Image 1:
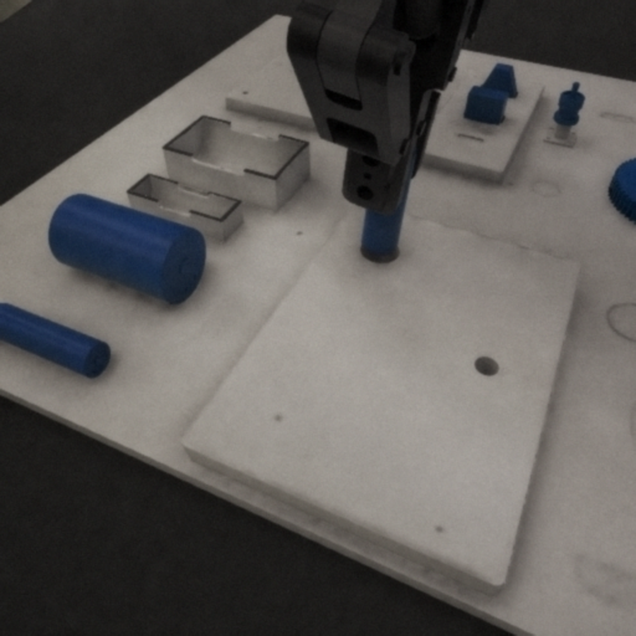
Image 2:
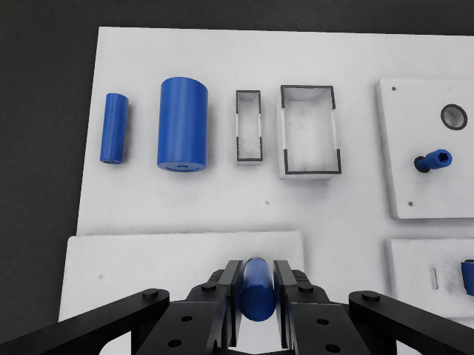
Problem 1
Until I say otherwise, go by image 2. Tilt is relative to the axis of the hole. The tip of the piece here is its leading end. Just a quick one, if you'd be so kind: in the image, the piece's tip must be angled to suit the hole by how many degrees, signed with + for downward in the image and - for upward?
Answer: +5°
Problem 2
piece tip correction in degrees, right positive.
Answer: -8
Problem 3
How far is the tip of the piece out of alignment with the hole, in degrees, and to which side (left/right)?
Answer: 8 degrees, right
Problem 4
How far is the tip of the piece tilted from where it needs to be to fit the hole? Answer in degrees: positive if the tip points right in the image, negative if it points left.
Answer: +8°
